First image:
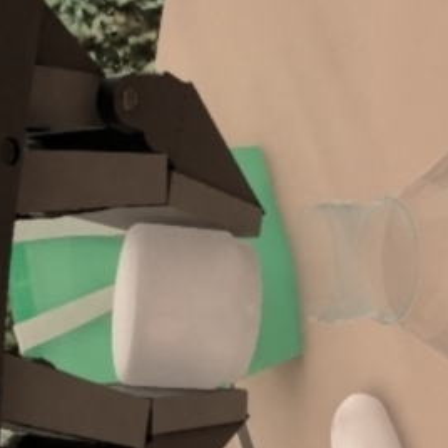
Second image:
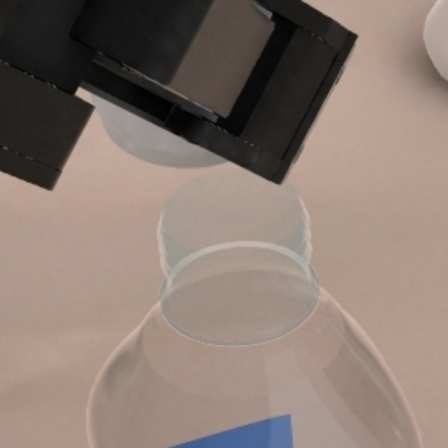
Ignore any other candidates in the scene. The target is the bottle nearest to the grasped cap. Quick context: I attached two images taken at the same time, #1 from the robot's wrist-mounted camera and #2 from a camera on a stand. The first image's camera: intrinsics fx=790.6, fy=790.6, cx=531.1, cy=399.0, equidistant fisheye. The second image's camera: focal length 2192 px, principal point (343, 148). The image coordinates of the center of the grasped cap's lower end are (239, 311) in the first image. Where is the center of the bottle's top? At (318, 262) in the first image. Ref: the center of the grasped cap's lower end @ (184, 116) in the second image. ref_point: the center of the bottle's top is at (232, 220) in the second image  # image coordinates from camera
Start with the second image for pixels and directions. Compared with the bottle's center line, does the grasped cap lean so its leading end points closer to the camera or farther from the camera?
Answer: Farther

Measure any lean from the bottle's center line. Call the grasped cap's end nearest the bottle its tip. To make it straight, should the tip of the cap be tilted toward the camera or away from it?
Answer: The tip should be tilted 5° toward the camera.

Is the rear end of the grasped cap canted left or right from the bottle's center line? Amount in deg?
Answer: Right, 6 deg

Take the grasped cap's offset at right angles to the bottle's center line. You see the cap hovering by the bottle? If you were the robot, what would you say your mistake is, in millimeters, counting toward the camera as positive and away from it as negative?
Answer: -6.6 mm

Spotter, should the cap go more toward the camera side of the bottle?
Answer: Yes
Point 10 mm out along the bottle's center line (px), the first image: (275, 264)
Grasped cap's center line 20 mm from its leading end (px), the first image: (145, 304)
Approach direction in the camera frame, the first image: [0.78, -0.12, 0.62]
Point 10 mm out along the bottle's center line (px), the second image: (228, 174)
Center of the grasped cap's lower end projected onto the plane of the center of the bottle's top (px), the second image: (193, 202)
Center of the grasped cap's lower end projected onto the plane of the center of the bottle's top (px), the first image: (320, 305)
